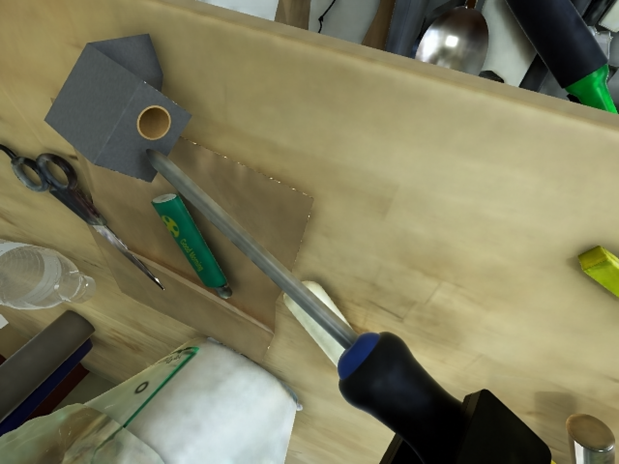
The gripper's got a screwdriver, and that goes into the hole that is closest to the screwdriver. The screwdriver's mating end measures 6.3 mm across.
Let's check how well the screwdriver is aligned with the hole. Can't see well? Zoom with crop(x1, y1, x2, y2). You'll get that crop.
crop(90, 80, 200, 190)
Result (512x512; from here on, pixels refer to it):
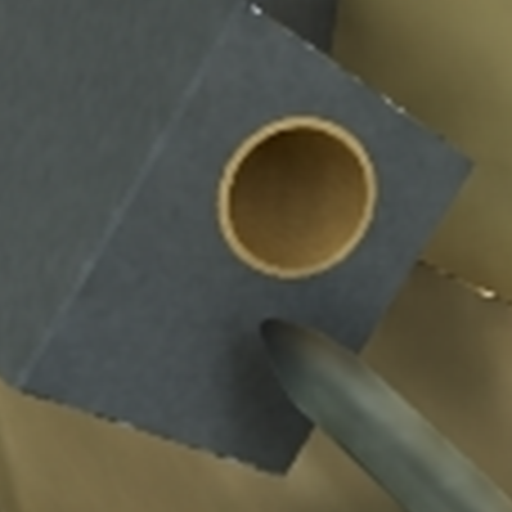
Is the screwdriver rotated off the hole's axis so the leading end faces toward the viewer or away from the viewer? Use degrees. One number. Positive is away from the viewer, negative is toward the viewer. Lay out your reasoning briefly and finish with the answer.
If it were straight, the screwdriver would be seen about 41° from end-on
It's seen about 50° from end-on
Its tail end leans 50 - 41 = 9° away from the viewer, so its leading end points toward the viewer
Answer: -9
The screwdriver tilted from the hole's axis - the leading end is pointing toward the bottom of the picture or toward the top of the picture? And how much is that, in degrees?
5° up
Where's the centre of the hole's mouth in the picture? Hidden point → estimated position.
(300, 199)
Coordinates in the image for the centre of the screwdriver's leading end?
(267, 324)
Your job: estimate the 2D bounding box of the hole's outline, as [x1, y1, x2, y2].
[228, 127, 367, 268]
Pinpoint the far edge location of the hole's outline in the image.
(349, 240)
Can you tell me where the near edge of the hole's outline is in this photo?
(245, 154)
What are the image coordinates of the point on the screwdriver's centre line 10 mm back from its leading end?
(346, 399)
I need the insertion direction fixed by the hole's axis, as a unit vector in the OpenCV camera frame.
[-0.77, -0.55, 0.33]
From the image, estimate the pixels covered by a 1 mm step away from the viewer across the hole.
11.0
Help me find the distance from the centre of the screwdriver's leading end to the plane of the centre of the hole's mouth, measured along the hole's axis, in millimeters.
4.7
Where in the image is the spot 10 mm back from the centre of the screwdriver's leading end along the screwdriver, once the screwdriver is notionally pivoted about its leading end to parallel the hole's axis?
(342, 383)
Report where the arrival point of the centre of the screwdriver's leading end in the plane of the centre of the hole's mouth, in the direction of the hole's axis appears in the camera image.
(233, 298)
